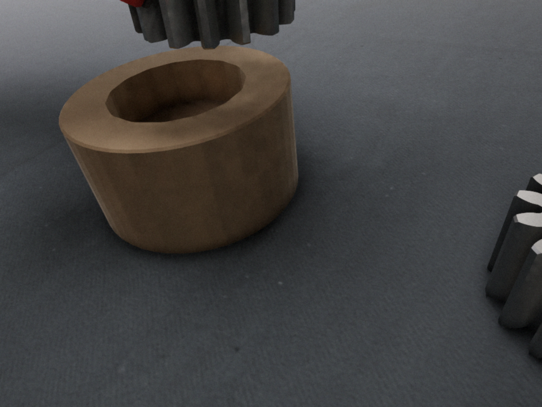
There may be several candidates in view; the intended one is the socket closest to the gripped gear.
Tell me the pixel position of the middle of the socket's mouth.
(176, 87)
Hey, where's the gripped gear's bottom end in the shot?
(216, 18)
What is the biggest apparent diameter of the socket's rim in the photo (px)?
142 px
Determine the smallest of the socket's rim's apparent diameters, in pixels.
56 px
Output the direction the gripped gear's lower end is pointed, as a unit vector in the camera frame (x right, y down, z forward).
[0.05, 0.73, 0.68]
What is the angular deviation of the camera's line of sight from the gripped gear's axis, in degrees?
72.5 deg
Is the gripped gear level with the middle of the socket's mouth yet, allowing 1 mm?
No
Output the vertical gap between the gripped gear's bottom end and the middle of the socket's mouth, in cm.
1.97 cm
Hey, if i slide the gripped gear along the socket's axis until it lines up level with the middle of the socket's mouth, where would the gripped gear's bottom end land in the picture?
(229, 88)
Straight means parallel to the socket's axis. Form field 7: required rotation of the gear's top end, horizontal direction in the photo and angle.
Left, 2.6°
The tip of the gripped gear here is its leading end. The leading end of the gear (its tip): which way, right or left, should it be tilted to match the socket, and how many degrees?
Right, 2.6°
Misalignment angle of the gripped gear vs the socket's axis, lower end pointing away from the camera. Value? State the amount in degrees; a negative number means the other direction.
2.8
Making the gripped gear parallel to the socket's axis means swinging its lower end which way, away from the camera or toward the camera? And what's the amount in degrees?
Toward, 2.8 deg
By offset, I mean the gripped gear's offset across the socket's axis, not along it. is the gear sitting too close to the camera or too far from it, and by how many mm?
too close to the camera, 8.3 mm
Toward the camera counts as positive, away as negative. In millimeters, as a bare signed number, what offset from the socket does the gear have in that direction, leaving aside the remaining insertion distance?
8.3
